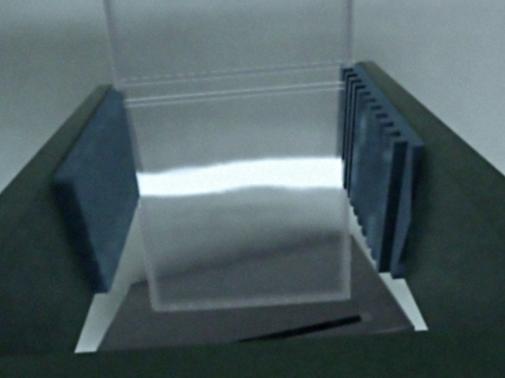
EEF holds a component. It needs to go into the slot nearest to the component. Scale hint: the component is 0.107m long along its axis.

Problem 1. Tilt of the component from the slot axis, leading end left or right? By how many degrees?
Left, 9.4°
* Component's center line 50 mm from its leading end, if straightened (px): [197, 108]

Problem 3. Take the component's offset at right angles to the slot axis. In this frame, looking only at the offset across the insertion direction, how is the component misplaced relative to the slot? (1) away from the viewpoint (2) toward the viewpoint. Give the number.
1

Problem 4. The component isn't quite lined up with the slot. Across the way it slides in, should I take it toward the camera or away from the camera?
toward
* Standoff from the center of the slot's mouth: 6.8 mm

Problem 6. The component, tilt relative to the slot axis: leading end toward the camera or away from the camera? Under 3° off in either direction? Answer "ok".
ok
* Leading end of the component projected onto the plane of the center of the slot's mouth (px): [256, 327]
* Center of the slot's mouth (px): [257, 340]
